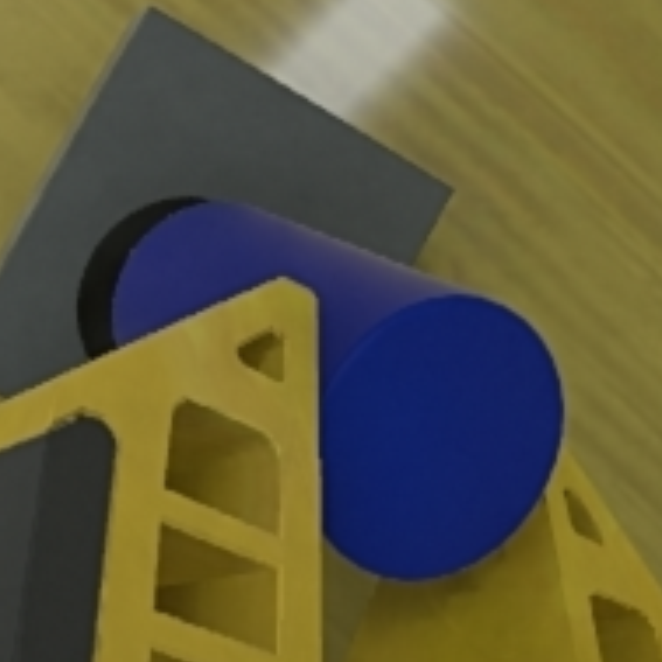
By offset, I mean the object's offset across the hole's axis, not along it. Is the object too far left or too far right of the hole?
right

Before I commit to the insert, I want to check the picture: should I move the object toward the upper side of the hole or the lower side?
Move it toward the lower side in the picture.

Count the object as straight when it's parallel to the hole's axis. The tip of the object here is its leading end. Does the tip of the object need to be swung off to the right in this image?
Yes.

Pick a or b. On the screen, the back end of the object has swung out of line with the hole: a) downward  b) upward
a
